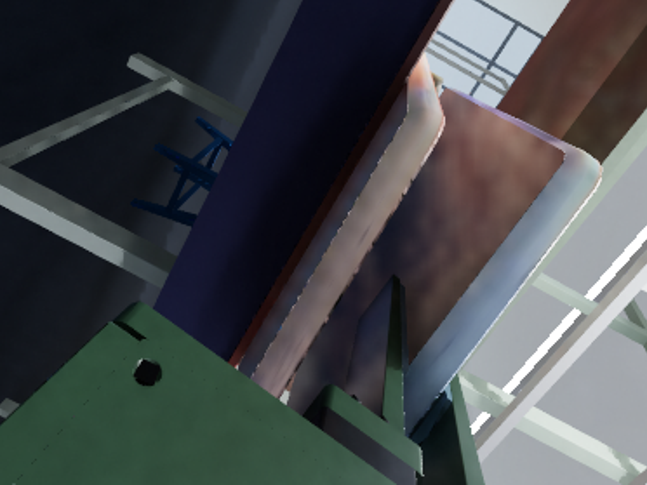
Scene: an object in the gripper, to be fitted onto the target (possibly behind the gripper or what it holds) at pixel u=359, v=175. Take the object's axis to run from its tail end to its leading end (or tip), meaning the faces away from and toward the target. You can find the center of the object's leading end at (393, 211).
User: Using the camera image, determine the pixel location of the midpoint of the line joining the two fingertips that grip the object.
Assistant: (400, 316)
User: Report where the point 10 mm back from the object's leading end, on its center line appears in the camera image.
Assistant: (405, 220)
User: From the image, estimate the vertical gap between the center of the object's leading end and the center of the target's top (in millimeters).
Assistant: 29.8 mm
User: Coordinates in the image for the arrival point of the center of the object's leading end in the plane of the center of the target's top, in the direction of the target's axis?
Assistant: (353, 189)
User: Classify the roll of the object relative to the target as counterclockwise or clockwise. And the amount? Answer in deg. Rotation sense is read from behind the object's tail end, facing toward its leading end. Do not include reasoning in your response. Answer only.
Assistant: clockwise, 8°
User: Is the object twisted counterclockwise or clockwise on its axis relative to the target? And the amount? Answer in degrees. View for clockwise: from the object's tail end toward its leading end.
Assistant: clockwise, 8°
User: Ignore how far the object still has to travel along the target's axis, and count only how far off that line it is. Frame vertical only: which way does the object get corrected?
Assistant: Toward the top
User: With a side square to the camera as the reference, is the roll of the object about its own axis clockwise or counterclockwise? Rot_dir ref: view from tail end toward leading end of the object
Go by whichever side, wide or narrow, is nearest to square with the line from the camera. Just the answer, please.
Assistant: counterclockwise
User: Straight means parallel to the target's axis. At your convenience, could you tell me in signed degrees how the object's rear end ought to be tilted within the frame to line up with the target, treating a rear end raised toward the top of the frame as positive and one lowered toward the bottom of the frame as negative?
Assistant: +7°
